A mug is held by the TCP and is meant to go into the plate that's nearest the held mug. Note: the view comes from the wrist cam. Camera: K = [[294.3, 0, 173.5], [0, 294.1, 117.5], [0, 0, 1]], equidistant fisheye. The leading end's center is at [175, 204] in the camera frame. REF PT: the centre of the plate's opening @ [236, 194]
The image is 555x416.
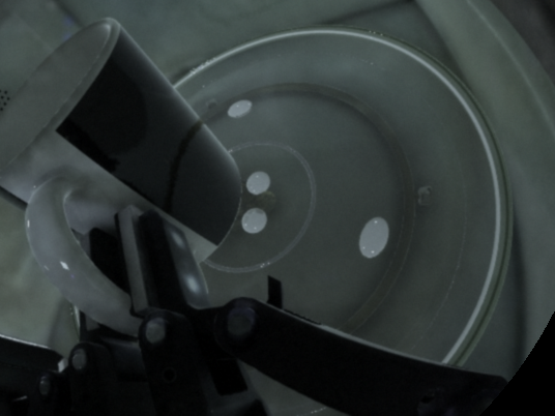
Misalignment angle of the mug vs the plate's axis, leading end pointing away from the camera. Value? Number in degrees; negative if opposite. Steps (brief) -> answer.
Leading end at [175, 204]
50 mm back along its center line: [112, 156]
If it were straight, that would be at [111, 157]
The difference has a component of 1.0 px closer to the camera
At about 1.14 px/mm, that's 1.0 / 1.14 = 0.9 mm
Its tail end leans asin(0.9 / 50) = 1° that way, so its leading end points farther from the camera
So: +1
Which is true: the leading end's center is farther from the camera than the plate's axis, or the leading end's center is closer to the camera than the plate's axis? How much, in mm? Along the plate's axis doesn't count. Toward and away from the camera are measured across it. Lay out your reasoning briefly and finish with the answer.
Leading end at [175, 204], plate at [236, 194]
Gap along the axis ≈ 8.4 mm
Pushed straight in, it lands at [183, 210]
Its miss has a component of 30.8 px farther from the camera
Scale that way ≈ 1.4 px/mm
Offset = 30.8 / 1.4 = 22.0 mm
So: Farther, 22.0 mm
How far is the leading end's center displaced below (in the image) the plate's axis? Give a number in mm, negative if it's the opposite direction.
+24.4
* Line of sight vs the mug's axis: 44°
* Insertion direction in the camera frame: [0.58, 0.60, 0.56]
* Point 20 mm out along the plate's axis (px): [218, 177]
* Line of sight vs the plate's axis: 37°
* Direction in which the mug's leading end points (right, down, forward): [0.56, 0.60, 0.57]
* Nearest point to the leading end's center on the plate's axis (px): [229, 187]
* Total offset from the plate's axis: 32.9 mm
